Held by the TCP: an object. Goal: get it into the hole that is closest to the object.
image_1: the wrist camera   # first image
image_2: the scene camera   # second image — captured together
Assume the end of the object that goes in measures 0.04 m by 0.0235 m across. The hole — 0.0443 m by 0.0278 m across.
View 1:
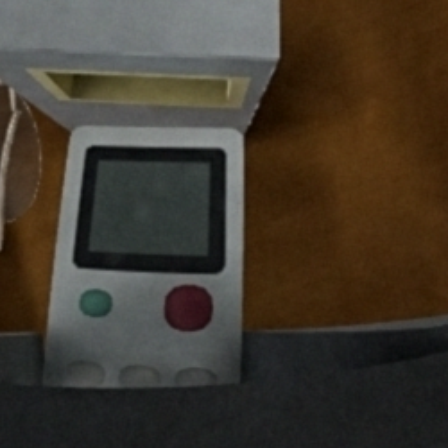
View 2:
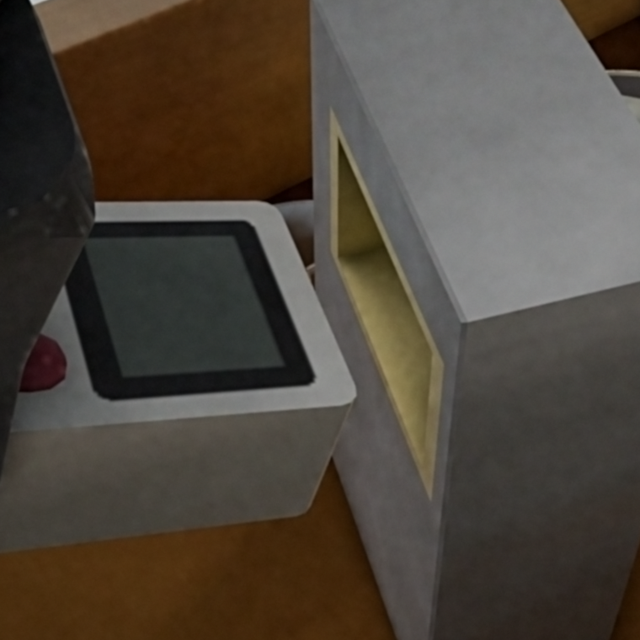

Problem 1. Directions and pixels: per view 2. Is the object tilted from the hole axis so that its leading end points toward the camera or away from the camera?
Away
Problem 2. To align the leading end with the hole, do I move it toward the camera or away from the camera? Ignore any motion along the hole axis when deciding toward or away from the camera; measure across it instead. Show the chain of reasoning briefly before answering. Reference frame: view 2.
View 2: leading end at x=295, y=353, hole at x=379, y=299
View 1: leading end at x=160, y=148, hole at x=142, y=90
Let g be the gap along the axis, d the offset away from view 2's camera, and s the offset downward in view 2
s ≈ 4.8 mm
In view 2 it looks 13.5 mm out along the axis: 0.98 g + 0.21 d = 13.5
In view 1 it looks 5.6 mm across the axis (right is positive): -0.51 d + 0.86 s = 5.6
Solving: g = 14.4 mm, d = -2.9 mm
Final answer: Away
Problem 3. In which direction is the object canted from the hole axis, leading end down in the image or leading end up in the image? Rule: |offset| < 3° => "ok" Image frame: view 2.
Down
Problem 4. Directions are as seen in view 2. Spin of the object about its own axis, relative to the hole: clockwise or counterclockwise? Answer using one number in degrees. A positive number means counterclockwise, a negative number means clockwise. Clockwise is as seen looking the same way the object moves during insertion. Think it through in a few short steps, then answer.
Across its leading end, its midline runs from x=258, y=260 to x=337, y=458
Matched to the hole, that would run from x=259, y=257 to x=336, y=460
So it's rolled about 1° counterclockwise
Final answer: 1
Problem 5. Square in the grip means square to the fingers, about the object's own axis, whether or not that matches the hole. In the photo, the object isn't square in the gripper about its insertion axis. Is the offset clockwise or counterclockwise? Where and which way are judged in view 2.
Counterclockwise
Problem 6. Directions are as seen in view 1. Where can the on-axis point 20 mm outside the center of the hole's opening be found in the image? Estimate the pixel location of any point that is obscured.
x=136, y=168
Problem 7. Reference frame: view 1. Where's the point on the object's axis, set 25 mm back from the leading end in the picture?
x=154, y=245
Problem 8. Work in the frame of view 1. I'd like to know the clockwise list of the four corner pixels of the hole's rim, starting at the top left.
x=43, y=72, x=231, y=79, x=226, y=106, x=70, y=98
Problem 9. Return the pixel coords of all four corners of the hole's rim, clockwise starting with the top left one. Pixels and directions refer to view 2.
x=337, y=135, x=432, y=353, x=422, y=470, x=337, y=257
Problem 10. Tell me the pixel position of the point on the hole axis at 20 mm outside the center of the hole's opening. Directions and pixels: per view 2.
x=248, y=329
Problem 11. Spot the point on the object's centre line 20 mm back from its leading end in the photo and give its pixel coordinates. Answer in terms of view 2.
x=159, y=361
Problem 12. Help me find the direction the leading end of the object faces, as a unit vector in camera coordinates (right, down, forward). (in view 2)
[0.86, -0.02, 0.52]
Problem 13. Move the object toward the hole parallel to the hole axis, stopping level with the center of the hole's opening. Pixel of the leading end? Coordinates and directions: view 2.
x=390, y=330
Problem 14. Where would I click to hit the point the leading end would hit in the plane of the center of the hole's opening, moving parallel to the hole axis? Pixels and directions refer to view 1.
x=163, y=92
